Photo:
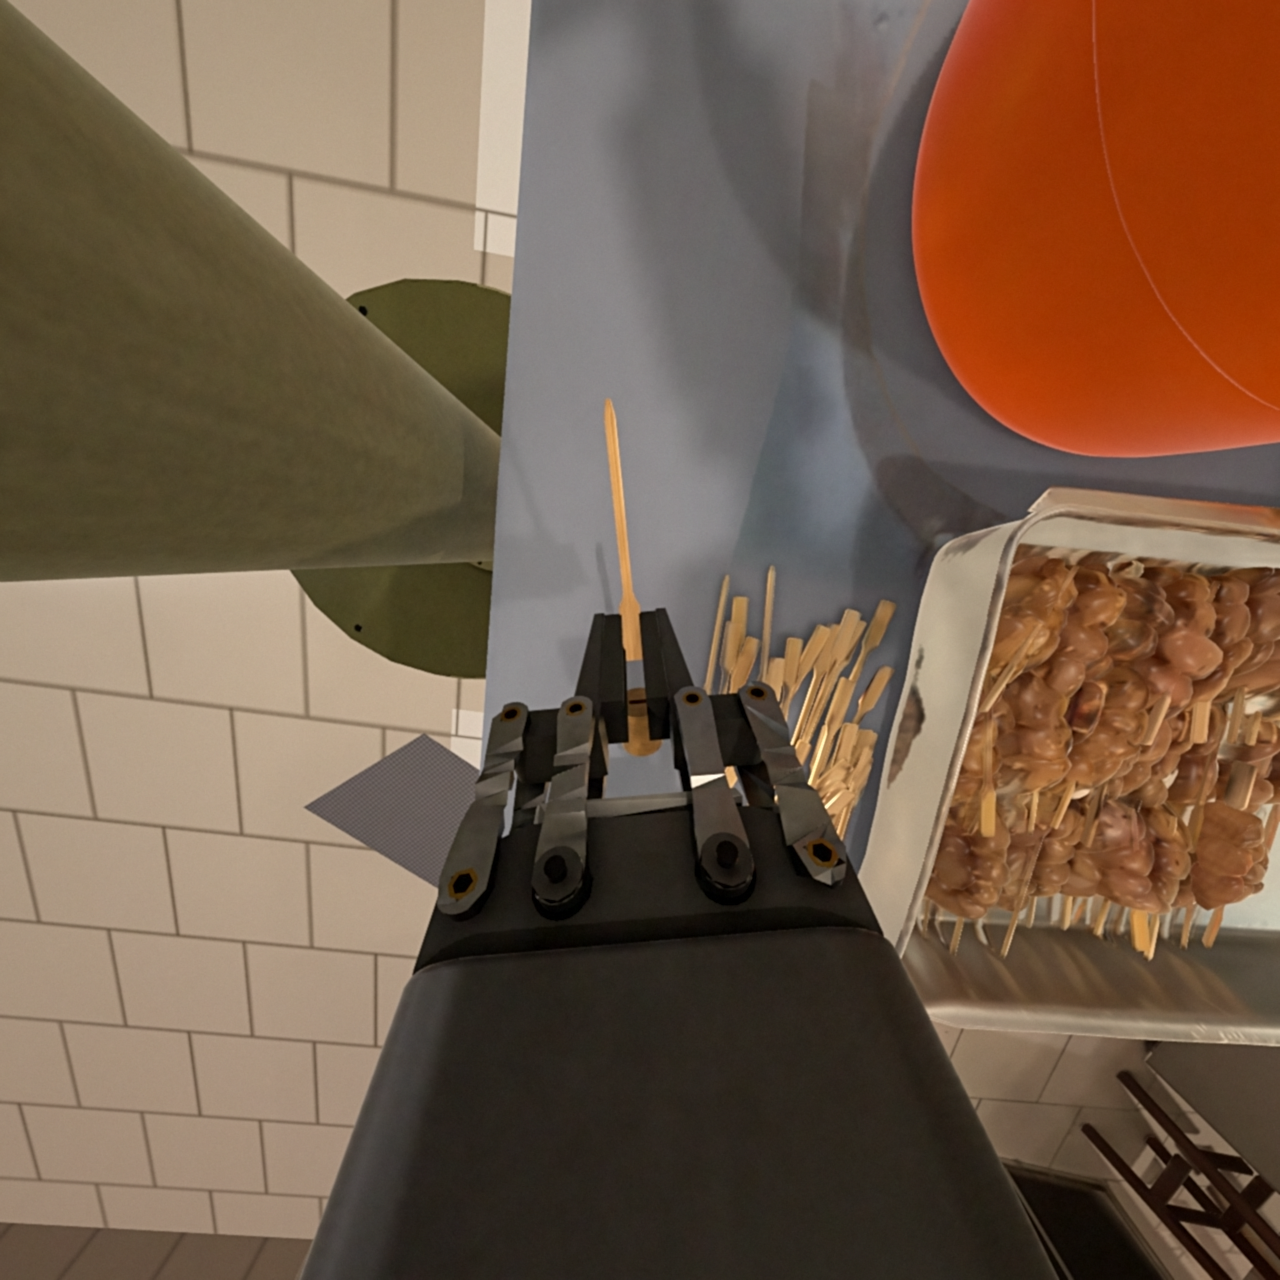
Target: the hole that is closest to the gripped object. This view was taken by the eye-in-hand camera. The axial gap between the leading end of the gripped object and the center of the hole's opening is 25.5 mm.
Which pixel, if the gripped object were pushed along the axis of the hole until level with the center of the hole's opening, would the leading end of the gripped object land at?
[638, 699]

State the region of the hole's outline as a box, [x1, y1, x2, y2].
[628, 698, 648, 704]

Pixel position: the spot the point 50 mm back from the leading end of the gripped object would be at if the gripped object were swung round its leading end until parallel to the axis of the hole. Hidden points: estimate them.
[625, 558]

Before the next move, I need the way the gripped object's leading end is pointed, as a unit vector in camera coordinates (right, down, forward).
[0.08, 0.83, 0.55]

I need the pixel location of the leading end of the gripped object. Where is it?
[634, 658]

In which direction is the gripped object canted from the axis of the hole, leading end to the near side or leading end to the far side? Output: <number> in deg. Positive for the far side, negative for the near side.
0

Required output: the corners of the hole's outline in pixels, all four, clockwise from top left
[628, 700], [648, 698], [648, 703], [628, 704]

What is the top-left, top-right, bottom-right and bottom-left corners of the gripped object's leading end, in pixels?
[625, 658], [644, 656], [644, 659], [625, 660]

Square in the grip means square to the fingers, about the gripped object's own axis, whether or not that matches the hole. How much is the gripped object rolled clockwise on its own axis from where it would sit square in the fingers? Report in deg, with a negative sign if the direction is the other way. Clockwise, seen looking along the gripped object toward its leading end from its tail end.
+1

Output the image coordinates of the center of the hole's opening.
[638, 701]
